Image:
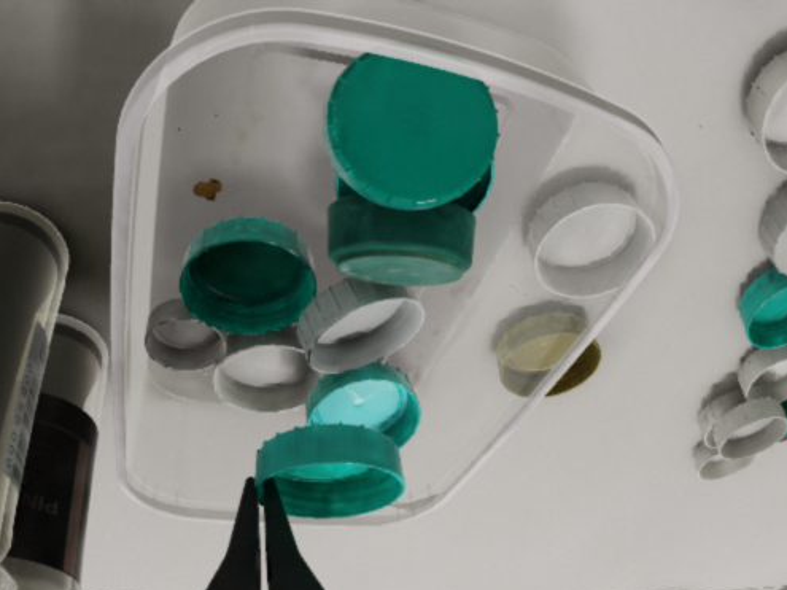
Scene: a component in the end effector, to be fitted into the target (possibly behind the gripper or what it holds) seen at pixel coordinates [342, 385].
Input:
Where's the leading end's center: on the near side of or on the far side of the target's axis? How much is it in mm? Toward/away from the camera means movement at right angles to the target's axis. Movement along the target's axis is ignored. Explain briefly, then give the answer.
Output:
Leading end at (327, 453), target at (342, 385)
Gap along the axis ≈ 10.9 mm
Pushed straight in, it lands at (325, 420)
Its miss has a component of 33.6 px to the far side
Scale that way ≈ 2.06 px/mm
Offset = 33.6 / 2.06 = 16.3 mm
=> far side, 16.3 mm

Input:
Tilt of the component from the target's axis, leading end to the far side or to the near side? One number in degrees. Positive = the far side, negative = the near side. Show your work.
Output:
If it were straight, the component would be seen about 60° from end-on
It's seen about 65° from end-on
Its back end leans 65 - 60 = 5° to the far side, so its leading end points to the near side
=> -5

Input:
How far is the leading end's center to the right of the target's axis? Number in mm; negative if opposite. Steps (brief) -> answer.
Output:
Leading end at (327, 453), target at (342, 385)
Gap along the axis ≈ 10.9 mm
Pushed straight in, it lands at (325, 420)
Its miss has a component of 19.7 px left
Scale that way ≈ 3.66 px/mm
Offset = 19.7 / 3.66 = 5.4 mm
=> -5.4

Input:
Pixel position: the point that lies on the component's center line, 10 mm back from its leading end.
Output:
(329, 487)

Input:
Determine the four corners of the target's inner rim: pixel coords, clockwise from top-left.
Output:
(138, 16), (716, 173), (414, 529), (127, 513)

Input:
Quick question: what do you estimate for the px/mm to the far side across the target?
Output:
2.2

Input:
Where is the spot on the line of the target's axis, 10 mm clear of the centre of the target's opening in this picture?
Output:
(345, 416)

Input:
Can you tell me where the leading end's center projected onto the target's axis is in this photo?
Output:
(345, 420)

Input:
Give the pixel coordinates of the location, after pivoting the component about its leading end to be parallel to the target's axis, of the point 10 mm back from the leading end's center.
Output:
(329, 485)
